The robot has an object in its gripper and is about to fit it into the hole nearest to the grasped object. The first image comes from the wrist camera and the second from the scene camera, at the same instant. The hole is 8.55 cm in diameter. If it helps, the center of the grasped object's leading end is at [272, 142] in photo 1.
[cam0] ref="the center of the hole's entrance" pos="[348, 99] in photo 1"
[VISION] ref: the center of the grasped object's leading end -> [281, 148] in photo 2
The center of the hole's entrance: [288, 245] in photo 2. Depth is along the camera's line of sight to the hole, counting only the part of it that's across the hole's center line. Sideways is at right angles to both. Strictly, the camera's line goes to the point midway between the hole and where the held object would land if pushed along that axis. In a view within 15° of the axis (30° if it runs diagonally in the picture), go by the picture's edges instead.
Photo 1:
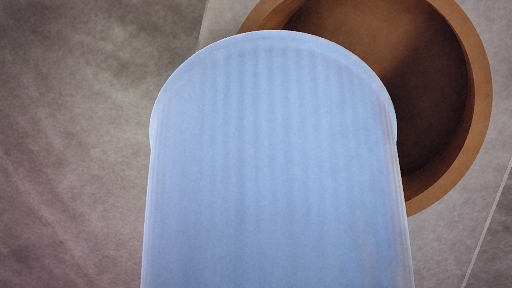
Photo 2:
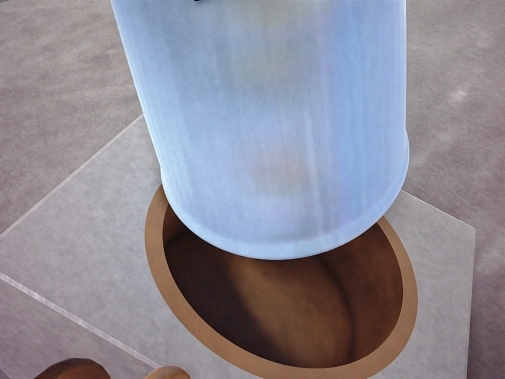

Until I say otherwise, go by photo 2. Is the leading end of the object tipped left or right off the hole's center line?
Right

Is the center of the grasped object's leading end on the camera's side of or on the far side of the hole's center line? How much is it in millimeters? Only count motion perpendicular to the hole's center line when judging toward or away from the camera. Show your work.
Leading end at [281, 148], hole at [288, 245]
Gap along the axis ≈ 20.9 mm
Pushed straight in, it lands at [261, 189]
Its miss has a component of 37.3 px away from the camera
Scale that way ≈ 1.96 px/mm
Offset = 37.3 / 1.96 = 19.0 mm
Final answer: 19.0 mm to the far side

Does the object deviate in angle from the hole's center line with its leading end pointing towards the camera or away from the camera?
Away

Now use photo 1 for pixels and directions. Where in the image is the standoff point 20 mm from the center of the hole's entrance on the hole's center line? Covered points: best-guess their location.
[339, 108]

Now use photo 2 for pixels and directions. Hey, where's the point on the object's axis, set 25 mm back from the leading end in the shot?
[273, 97]

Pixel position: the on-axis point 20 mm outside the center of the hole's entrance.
[310, 207]

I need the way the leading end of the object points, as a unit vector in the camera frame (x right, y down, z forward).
[0.14, 0.55, 0.83]

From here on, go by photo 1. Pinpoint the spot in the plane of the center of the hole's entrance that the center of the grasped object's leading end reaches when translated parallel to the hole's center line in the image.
[287, 131]
